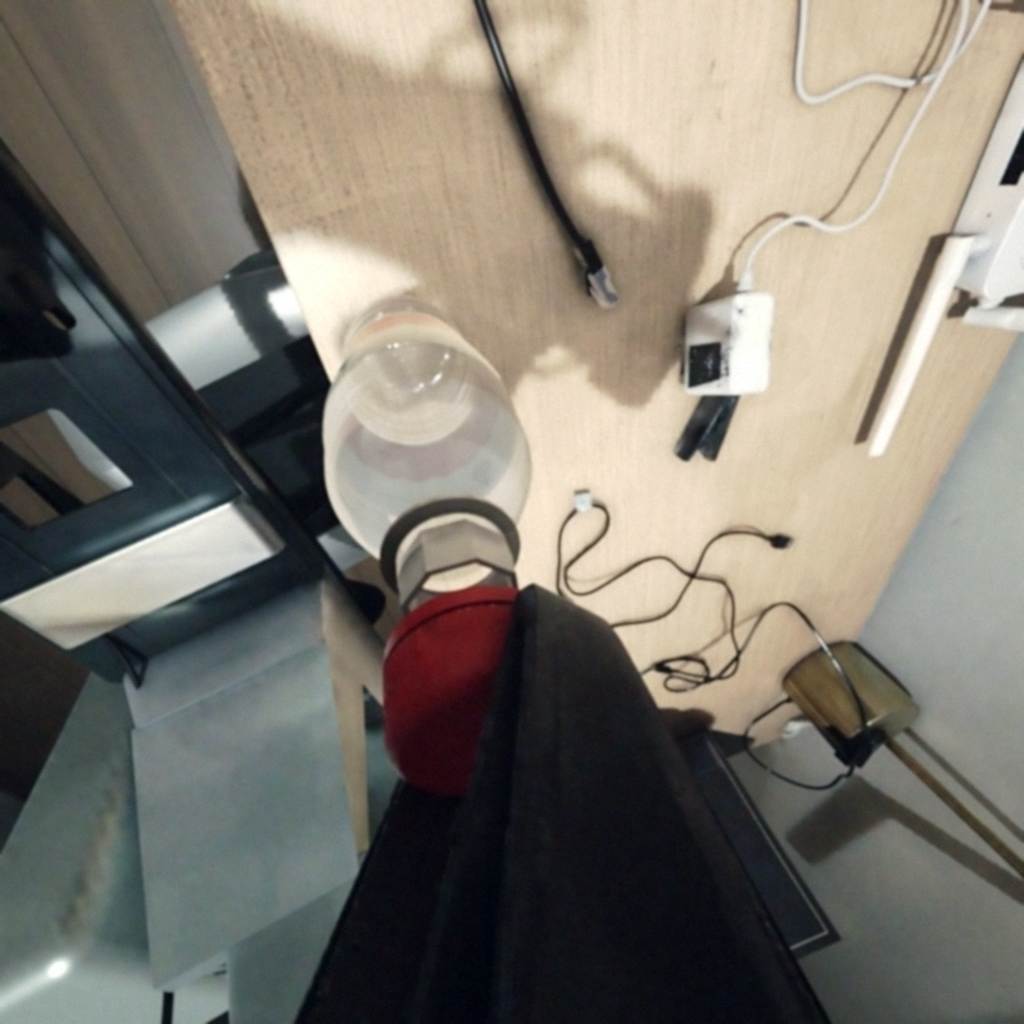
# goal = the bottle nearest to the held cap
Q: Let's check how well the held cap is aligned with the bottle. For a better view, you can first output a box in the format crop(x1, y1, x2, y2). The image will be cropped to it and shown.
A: crop(320, 440, 660, 780)
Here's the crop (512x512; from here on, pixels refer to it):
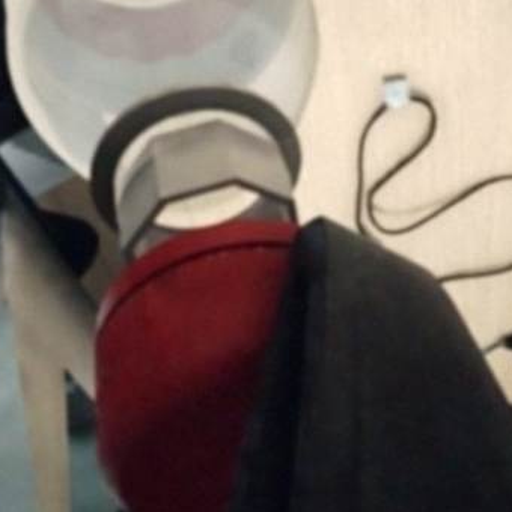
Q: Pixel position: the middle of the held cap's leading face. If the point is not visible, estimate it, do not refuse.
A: [234, 319]
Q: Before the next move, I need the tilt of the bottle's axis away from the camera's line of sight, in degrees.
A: 47°
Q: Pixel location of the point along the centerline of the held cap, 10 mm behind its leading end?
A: [248, 396]
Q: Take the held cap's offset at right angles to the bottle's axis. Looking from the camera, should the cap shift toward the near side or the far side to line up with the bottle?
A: Far side
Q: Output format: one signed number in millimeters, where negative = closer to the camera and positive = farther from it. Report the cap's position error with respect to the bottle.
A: -3.9
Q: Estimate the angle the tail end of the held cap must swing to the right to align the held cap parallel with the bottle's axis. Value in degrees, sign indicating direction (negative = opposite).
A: +2
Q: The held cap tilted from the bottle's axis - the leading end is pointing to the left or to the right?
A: right
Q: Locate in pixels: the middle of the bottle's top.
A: [218, 250]
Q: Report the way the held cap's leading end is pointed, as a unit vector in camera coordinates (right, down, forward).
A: [-0.22, -0.53, 0.82]
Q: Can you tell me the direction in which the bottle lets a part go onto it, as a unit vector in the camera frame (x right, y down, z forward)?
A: [-0.26, -0.55, 0.79]
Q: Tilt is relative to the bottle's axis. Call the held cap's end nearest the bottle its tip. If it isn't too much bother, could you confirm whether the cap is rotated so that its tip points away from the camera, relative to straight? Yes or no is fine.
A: Yes
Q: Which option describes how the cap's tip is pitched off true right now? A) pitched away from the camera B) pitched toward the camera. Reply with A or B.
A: A
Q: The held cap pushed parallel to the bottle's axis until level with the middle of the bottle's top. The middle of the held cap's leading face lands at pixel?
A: [213, 231]
